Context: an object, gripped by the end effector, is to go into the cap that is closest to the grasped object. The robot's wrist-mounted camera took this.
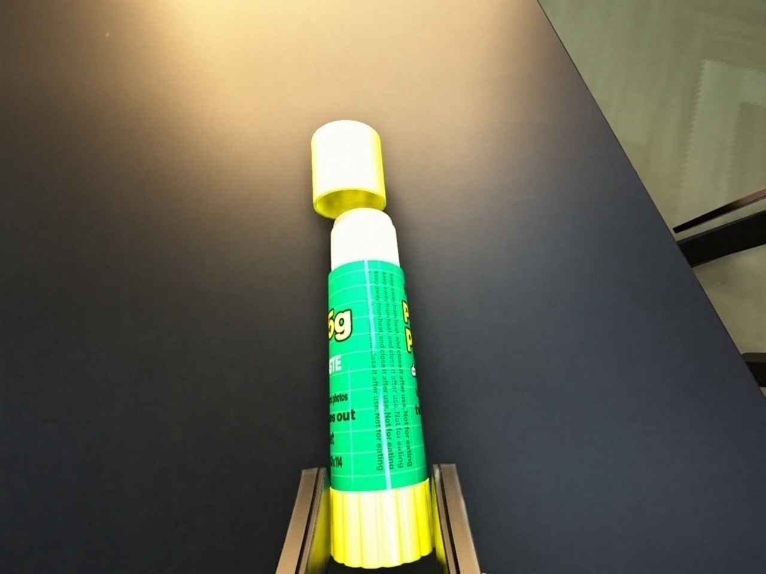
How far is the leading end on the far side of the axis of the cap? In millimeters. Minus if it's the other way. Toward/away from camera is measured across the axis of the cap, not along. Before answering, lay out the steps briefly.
Leading end at (362, 225), cap at (350, 206)
Gap along the axis ≈ 7.5 mm
Pushed straight in, it lands at (361, 209)
Its miss has a component of 3.4 px away from the camera
Scale that way ≈ 1.06 px/mm
Offset = 3.4 / 1.06 = 3.2 mm
Answer: 3.2
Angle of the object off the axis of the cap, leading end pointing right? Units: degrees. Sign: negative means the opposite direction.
1
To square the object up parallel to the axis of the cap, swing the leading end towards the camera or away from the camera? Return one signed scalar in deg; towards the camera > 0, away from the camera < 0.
12
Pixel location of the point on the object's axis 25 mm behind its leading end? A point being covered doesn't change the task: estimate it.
(366, 278)
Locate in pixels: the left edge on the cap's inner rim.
(316, 207)
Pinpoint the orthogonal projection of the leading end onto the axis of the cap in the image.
(351, 223)
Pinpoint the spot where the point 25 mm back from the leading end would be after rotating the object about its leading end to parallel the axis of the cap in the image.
(367, 282)
